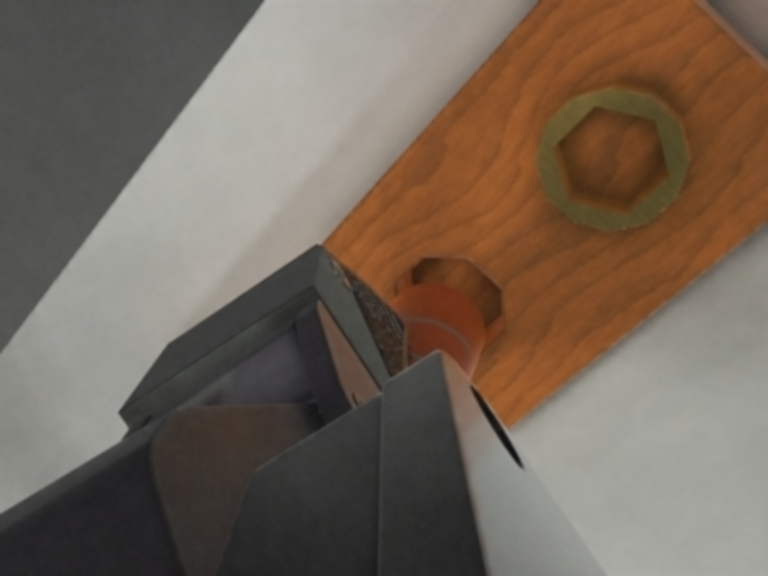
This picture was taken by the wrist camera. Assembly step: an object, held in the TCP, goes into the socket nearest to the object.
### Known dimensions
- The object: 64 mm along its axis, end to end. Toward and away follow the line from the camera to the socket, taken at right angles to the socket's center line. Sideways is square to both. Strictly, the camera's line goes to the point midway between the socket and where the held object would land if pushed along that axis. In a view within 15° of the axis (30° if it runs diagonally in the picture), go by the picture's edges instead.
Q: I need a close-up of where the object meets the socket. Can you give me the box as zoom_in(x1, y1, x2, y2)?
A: zoom_in(350, 190, 590, 430)
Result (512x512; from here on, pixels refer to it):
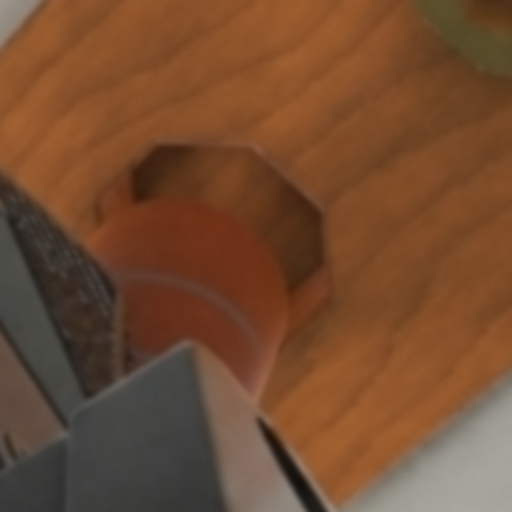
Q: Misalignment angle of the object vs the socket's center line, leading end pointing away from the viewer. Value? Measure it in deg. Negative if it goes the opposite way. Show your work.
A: If it were straight, the object would be seen about 31° from end-on
It's seen about 27° from end-on
Its rear end leans 31 - 27 = 4° toward the viewer, so its leading end points away from the viewer
=> +4
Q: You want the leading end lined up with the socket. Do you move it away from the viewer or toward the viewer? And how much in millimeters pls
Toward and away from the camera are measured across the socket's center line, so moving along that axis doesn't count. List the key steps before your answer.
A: Leading end at x=182, y=295, socket at x=209, y=252
Gap along the axis ≈ 5.5 mm
Pushed straight in, it lands at x=194, y=273
Its miss has a component of 26.4 px away from the viewer
Scale that way ≈ 7.67 px/mm
Offset = 26.4 / 7.67 = 3.4 mm
=> 3.4 mm toward
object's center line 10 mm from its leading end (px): x=162, y=333
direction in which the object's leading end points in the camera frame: [0.26, -0.36, 0.90]
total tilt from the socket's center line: 4°
